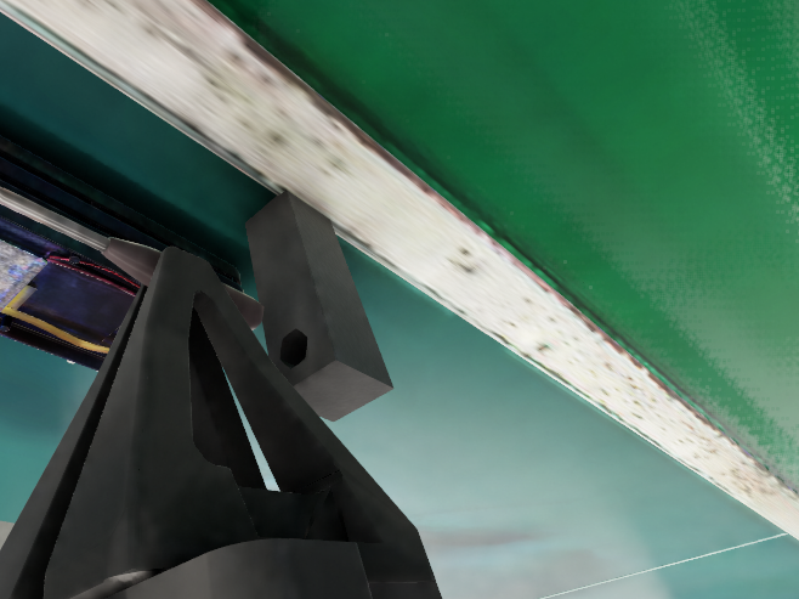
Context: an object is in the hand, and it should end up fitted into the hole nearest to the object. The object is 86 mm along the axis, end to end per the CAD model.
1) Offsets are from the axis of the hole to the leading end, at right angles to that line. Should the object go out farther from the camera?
No

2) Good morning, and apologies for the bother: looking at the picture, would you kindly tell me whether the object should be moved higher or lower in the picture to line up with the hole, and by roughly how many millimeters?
Lower, by 3 mm

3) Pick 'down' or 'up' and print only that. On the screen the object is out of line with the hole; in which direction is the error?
up
